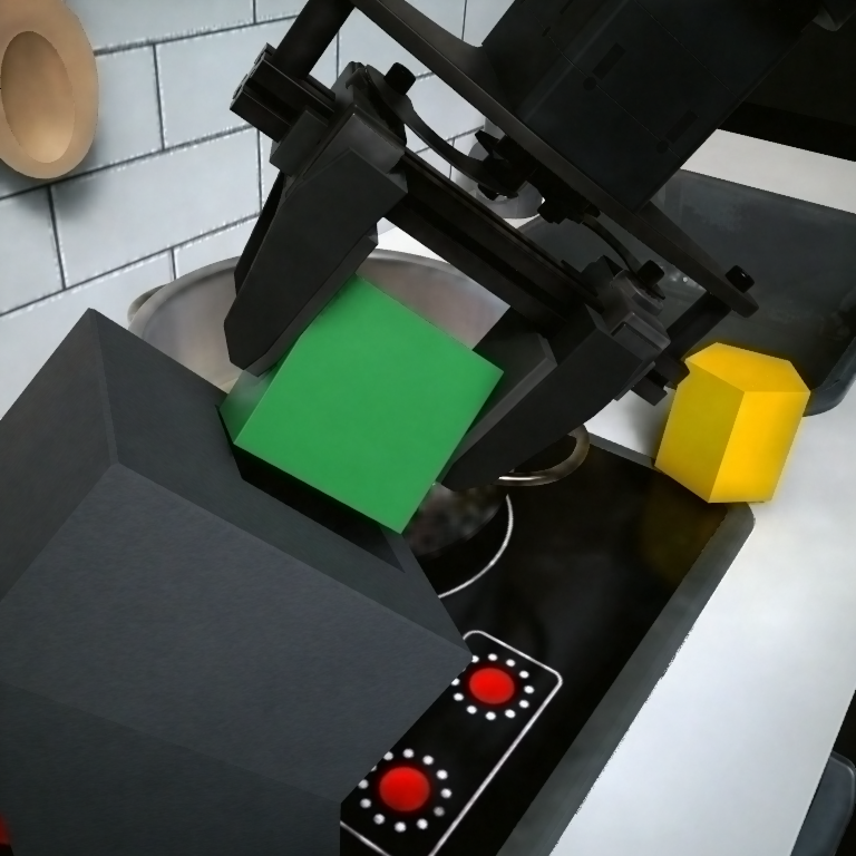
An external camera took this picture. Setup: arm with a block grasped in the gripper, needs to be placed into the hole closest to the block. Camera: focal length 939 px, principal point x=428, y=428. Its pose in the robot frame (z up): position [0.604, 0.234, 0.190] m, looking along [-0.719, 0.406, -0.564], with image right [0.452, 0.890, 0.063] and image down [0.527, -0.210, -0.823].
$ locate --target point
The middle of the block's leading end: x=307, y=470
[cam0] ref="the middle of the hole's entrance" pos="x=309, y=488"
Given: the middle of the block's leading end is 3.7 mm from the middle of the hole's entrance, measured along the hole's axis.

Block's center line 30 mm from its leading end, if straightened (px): x=405, y=355
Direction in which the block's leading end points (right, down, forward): [-0.54, 0.84, 0.06]
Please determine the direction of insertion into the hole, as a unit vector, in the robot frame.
[0.00, -0.68, -0.74]
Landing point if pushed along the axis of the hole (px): x=295, y=484
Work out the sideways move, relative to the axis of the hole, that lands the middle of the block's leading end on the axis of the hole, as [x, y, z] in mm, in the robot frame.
[-1.8, 3.6, -3.3]
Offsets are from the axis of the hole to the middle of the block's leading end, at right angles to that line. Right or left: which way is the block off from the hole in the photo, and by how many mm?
Left, 3 mm
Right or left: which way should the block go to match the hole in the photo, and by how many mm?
Right, 3 mm
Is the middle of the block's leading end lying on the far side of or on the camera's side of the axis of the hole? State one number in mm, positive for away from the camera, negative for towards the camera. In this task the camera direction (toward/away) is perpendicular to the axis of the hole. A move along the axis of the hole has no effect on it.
-5
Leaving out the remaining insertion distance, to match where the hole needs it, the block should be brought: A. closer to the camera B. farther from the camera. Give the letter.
B
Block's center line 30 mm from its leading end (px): x=388, y=342
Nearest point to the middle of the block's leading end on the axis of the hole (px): x=321, y=474
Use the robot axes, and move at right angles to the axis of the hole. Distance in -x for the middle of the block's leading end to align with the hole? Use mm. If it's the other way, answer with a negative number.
2
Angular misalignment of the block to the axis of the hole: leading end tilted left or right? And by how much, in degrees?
Right, 8°
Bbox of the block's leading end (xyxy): [218, 409, 401, 534]
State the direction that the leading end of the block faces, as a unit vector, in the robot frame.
[0.16, -0.63, -0.76]
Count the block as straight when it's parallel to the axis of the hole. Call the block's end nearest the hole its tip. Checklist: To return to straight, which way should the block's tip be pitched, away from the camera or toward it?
The tip should be pitched 5° away from the camera.
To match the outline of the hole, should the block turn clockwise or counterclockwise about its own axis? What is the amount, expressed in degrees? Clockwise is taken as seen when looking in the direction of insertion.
Counterclockwise, 10°
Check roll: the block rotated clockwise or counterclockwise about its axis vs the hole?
Clockwise
